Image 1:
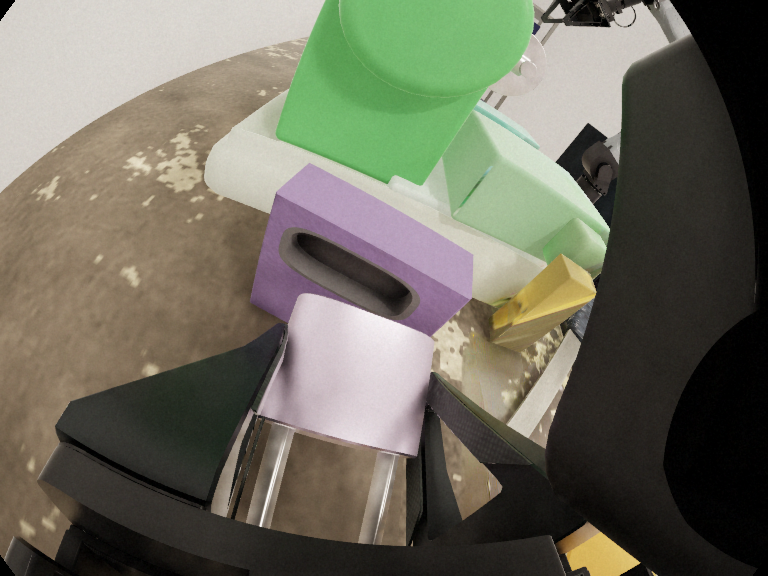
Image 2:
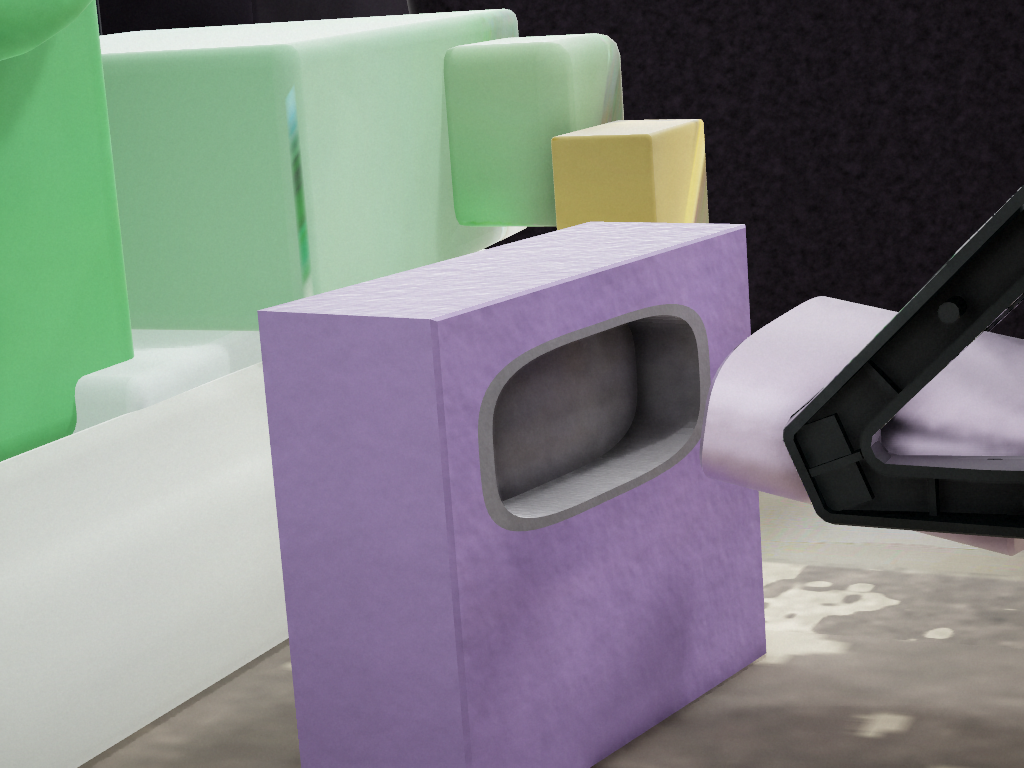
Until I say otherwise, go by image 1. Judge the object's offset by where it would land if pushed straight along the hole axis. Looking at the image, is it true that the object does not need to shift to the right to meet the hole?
Yes
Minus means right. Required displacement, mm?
14 mm
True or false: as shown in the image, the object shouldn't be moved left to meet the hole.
False
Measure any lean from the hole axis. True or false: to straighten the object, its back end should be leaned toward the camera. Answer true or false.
true
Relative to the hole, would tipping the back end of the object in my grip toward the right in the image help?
No
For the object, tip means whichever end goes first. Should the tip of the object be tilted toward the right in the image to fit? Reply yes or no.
yes
